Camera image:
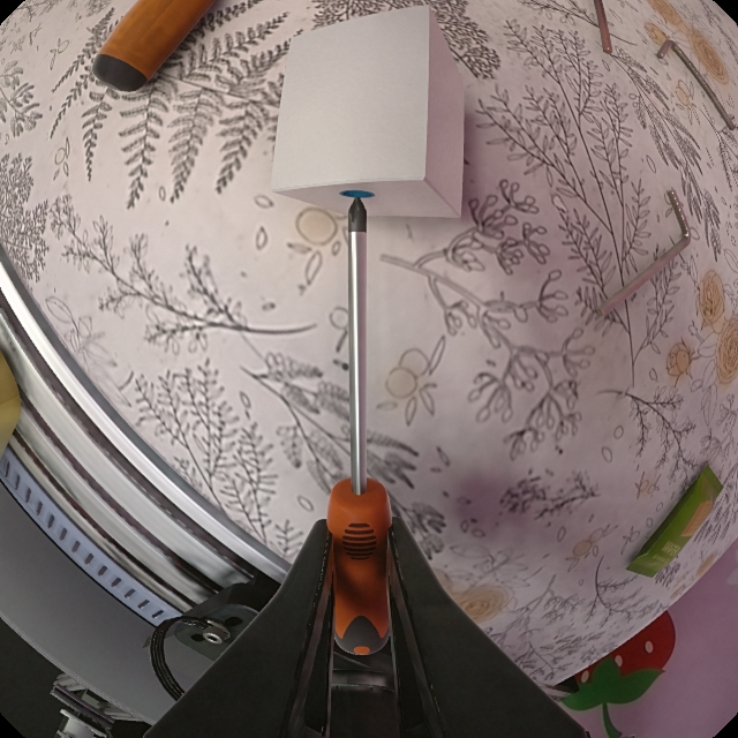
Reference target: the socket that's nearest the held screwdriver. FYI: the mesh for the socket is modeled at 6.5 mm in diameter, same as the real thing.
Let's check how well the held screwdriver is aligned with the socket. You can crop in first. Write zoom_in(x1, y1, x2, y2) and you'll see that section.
zoom_in(260, 160, 430, 330)
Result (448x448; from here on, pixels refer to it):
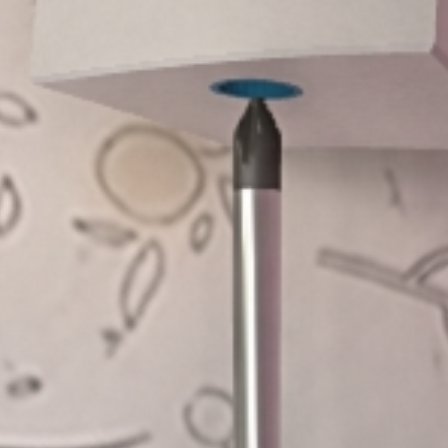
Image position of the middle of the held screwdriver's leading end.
x=257, y=97
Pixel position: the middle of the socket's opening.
x=256, y=89
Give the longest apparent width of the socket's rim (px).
77 px
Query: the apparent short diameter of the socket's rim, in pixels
17 px
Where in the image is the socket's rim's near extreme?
x=256, y=80
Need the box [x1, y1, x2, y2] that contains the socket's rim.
[217, 80, 294, 98]
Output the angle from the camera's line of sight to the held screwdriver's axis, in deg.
79 degrees
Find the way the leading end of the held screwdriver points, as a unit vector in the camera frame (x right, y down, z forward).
[0.01, -0.95, -0.30]
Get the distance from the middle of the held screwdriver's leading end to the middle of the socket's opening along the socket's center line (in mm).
1.5 mm
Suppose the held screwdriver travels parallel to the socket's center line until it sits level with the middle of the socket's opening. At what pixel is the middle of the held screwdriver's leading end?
x=258, y=80
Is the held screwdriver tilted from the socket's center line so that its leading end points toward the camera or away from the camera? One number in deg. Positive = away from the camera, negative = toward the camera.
-2
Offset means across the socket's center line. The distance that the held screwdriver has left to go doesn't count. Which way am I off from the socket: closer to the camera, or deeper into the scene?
Closer to the camera.
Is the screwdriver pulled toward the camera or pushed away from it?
pulled
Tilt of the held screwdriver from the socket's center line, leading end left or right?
left
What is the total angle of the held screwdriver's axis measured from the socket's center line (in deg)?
4 degrees
